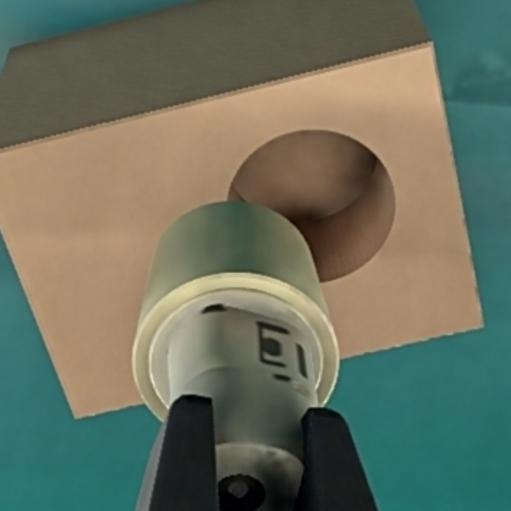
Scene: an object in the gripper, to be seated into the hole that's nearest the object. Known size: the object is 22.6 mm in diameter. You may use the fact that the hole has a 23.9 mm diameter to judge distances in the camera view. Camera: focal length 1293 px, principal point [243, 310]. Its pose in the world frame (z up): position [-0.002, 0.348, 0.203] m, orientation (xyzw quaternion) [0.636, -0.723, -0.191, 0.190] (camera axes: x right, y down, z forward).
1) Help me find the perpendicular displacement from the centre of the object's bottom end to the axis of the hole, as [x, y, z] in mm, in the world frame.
[-5.7, -11.0, 0.0]

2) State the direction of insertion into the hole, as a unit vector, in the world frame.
[0.00, 0.00, -1.00]

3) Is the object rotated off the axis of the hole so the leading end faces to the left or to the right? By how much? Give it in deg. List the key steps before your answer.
Leading end at [231, 273]
30 mm back along its center line: [238, 424]
If it were straight, that would be at [238, 421]
The difference has a component of 0.4 px to the left
At about 9.97 px/mm, that's 0.4 / 9.97 = 0.0 mm
Its rear end leans asin(0.0 / 30) = 0° that way
Answer: 0°

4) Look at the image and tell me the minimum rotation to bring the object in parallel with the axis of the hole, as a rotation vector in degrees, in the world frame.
[0, 1, 0]

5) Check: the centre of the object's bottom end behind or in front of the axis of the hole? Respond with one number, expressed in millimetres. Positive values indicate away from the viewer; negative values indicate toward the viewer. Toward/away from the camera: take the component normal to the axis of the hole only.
-5.6
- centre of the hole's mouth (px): [311, 209]
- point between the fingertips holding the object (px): [247, 423]
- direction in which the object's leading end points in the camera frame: [-0.03, -0.53, 0.85]
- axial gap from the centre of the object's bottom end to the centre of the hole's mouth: 25.5 mm
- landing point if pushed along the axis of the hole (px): [227, 181]
